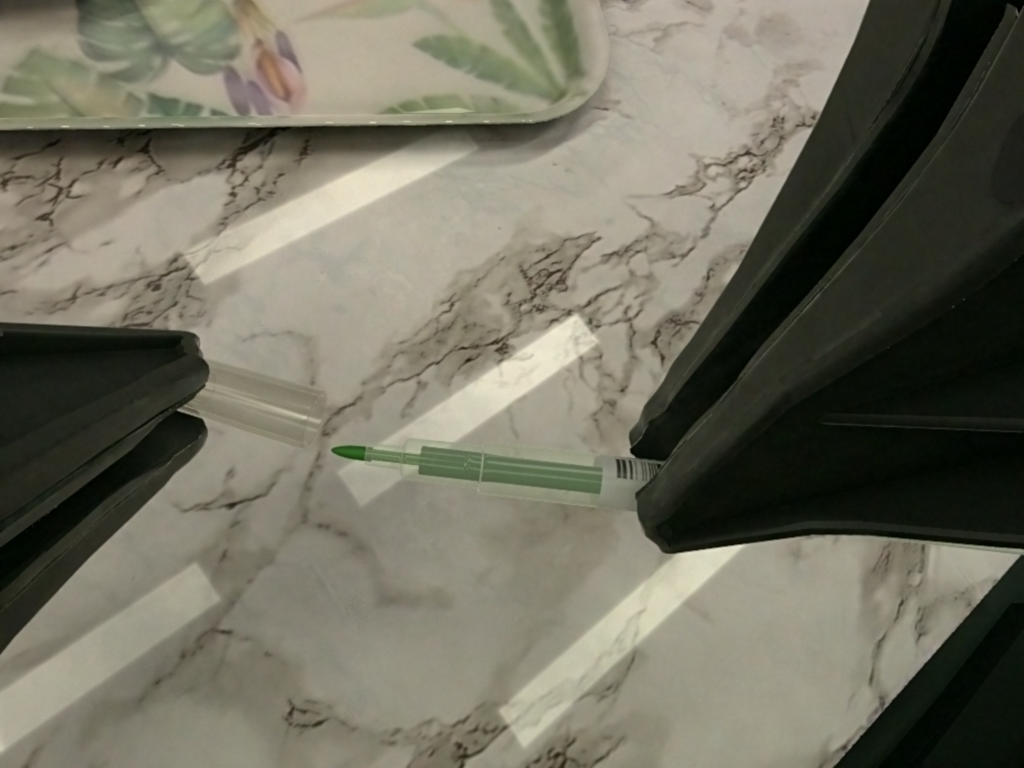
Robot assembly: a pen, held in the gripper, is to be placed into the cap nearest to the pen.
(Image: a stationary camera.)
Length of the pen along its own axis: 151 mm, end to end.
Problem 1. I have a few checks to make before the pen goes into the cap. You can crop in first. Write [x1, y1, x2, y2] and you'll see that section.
[280, 350, 470, 540]
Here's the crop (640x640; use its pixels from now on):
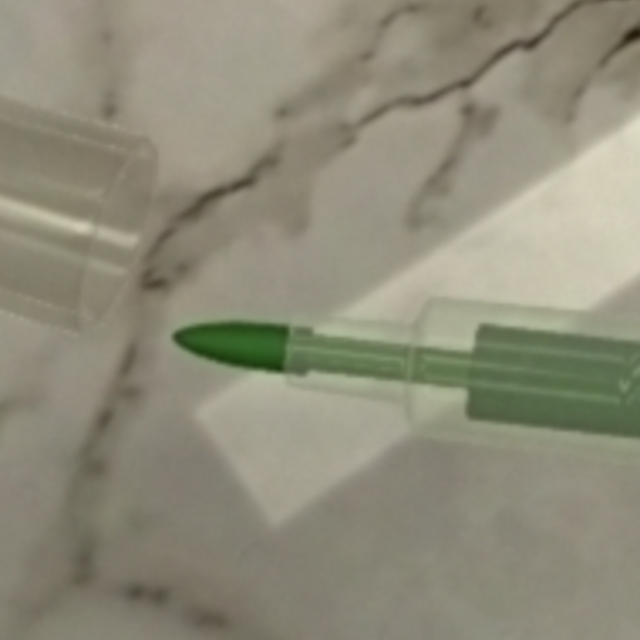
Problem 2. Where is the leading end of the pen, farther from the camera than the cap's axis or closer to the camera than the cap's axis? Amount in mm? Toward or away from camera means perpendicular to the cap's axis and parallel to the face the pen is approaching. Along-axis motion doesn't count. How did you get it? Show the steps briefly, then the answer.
Leading end at (171, 336), cap at (119, 236)
Gap along the axis ≈ 2.4 mm
Pushed straight in, it lands at (128, 323)
Its miss has a component of 36.0 px farther from the camera
Scale that way ≈ 4.52 px/mm
Offset = 36.0 / 4.52 = 8.0 mm
=> Farther, 8.0 mm
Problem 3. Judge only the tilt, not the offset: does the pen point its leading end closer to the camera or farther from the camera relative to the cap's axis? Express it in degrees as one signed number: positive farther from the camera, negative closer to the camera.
-2
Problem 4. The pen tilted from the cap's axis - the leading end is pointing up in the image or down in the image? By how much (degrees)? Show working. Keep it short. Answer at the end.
Leading end at (171, 336)
10 mm back along its center line: (360, 358)
If it were straight, that would be at (353, 389)
The difference has a component of 31.9 px up in the image
At about 19.05 px/mm, that's 31.9 / 19.05 = 1.7 mm
Its back end leans asin(1.7 / 10) = 10° that way, so its leading end points down in the image
=> Down, 10°
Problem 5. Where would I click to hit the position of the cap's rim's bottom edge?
(91, 319)
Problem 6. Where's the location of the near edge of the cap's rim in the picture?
(98, 229)
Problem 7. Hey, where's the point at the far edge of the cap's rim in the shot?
(137, 243)
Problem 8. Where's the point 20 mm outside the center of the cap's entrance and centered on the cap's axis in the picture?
(504, 349)
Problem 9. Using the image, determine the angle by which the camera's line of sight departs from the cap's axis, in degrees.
77°
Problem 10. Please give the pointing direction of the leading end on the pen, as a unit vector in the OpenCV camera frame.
[-0.99, -0.12, -0.08]
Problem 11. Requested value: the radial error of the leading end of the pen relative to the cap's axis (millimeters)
9.0 mm
